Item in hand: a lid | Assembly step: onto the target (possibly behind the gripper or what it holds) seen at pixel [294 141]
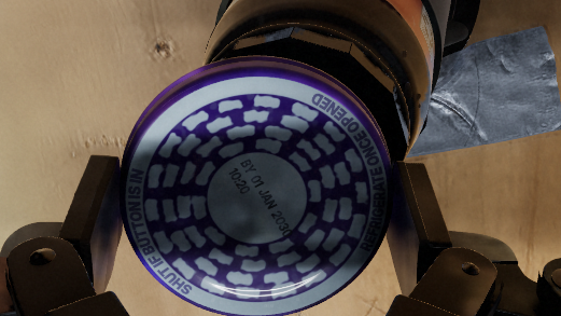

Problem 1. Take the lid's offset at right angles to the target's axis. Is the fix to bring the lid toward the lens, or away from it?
Toward the lens, 1.8 mm.
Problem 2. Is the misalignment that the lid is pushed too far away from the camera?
Yes
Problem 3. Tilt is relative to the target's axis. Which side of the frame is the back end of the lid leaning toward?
Right
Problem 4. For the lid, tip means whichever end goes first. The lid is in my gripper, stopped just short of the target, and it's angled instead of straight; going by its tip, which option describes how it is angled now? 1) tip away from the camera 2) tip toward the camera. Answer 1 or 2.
1
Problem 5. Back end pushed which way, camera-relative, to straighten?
Away from the camera.
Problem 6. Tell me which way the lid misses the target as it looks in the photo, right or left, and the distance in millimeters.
Left, 5.1 millimeters
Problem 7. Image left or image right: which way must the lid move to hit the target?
Image right
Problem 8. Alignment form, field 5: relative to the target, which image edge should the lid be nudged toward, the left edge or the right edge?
Right edge
